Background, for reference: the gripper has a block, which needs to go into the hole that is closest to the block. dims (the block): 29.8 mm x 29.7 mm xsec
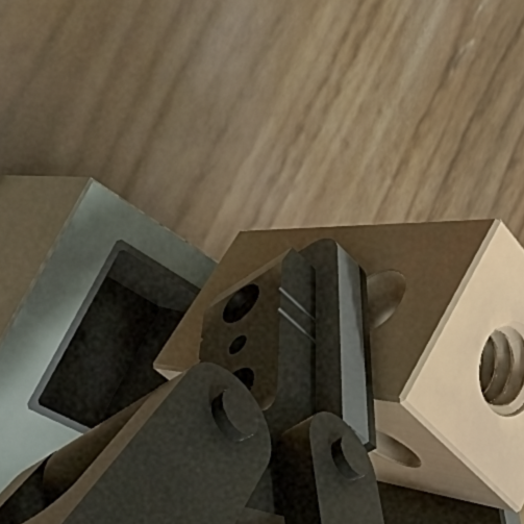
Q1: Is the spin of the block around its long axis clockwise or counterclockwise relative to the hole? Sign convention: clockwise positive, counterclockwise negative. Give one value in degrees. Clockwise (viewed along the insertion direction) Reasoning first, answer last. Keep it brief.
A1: Across its leading end, its midline runs from (210, 413) to (293, 279)
Matched to the hole, that would run from (219, 419) to (284, 273)
So it's rolled about 9° clockwise
Answer: 9
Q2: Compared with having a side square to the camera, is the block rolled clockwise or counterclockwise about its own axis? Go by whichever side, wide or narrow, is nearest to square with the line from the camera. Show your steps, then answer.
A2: Across its leading end, its midline runs from (210, 413) to (293, 279)
Square to the camera, that would run from (245, 426) to (260, 263)
So it's rolled about 31° clockwise
Answer: clockwise
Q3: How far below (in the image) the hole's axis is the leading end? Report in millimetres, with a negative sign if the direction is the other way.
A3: -8.2
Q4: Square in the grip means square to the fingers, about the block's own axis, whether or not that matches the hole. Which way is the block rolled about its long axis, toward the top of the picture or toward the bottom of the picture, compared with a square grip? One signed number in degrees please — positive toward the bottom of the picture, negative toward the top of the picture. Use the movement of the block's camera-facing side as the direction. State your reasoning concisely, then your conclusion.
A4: Across its leading end, its midline runs from (210, 413) to (293, 279)
Square in the fingers, that would run from (212, 414) to (291, 278)
So it's rolled about 1° toward the top of the picture
Answer: -1
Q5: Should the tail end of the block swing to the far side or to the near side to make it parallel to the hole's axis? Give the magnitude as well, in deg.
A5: 1° to the near side
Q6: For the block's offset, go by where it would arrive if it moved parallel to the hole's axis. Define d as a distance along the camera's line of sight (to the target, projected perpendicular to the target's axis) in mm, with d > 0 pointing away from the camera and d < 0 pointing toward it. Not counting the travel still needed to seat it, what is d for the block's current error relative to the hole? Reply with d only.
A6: 12.0
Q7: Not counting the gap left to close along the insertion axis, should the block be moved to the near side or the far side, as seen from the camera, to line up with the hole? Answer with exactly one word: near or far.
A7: near
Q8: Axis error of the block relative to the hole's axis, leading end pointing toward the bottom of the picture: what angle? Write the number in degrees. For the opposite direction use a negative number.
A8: 5
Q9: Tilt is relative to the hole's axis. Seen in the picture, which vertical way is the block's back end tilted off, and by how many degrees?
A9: Up, 5°
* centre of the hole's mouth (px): (150, 362)
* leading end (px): (253, 344)
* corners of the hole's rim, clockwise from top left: (121, 247), (249, 327), (177, 469), (36, 403)
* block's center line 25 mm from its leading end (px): (341, 353)
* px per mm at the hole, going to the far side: 5.0
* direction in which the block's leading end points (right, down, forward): [-0.70, -0.07, 0.71]
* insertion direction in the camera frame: [-0.66, -0.15, 0.74]
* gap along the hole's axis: 12.5 mm
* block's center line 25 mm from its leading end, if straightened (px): (335, 365)
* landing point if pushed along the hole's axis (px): (217, 336)
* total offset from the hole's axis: 14.5 mm
